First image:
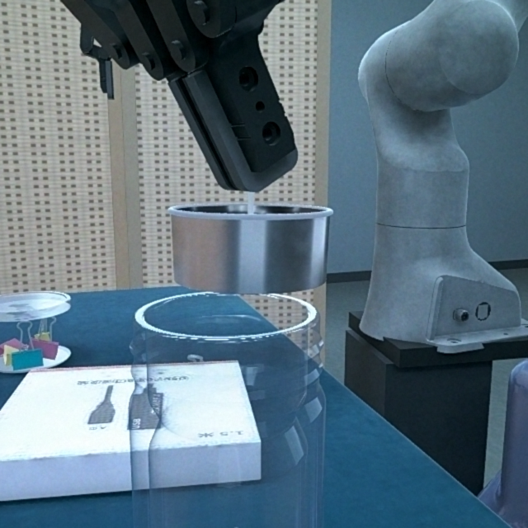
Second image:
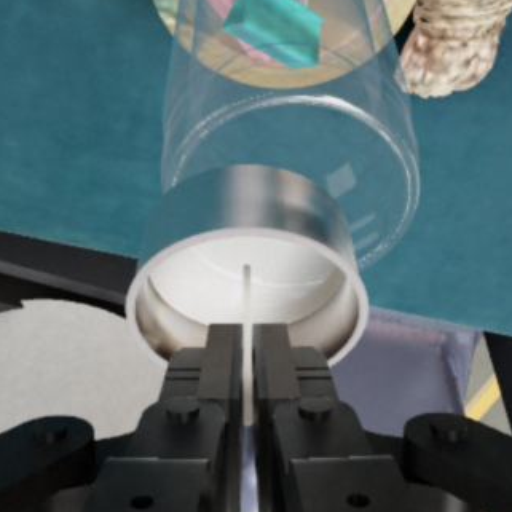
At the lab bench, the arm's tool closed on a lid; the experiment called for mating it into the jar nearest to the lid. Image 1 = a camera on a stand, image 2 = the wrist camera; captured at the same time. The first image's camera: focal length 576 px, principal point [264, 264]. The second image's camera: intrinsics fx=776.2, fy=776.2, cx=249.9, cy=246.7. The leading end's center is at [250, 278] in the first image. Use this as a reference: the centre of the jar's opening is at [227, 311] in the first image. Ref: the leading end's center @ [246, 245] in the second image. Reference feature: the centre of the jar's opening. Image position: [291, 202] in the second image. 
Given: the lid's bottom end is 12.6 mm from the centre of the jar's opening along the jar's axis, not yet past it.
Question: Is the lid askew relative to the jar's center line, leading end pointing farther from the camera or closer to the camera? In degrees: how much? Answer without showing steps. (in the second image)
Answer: Closer, 1°

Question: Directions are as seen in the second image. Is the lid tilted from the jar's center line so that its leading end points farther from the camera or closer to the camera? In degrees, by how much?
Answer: Closer, 1°

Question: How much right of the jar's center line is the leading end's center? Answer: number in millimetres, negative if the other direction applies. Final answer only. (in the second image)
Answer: -10.7

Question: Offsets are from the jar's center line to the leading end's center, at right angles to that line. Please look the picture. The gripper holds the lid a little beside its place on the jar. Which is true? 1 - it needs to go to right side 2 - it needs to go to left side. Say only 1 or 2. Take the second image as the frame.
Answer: 1

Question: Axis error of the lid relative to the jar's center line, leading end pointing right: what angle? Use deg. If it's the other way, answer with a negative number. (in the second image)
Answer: 0

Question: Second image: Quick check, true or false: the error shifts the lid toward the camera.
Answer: False
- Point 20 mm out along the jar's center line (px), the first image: [226, 251]
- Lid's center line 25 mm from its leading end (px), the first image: [250, 198]
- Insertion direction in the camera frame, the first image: [0.00, 0.98, 0.18]
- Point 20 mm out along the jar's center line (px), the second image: [294, 260]
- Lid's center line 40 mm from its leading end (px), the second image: [247, 390]
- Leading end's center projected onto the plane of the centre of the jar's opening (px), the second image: [246, 210]
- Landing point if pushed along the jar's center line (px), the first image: [250, 317]
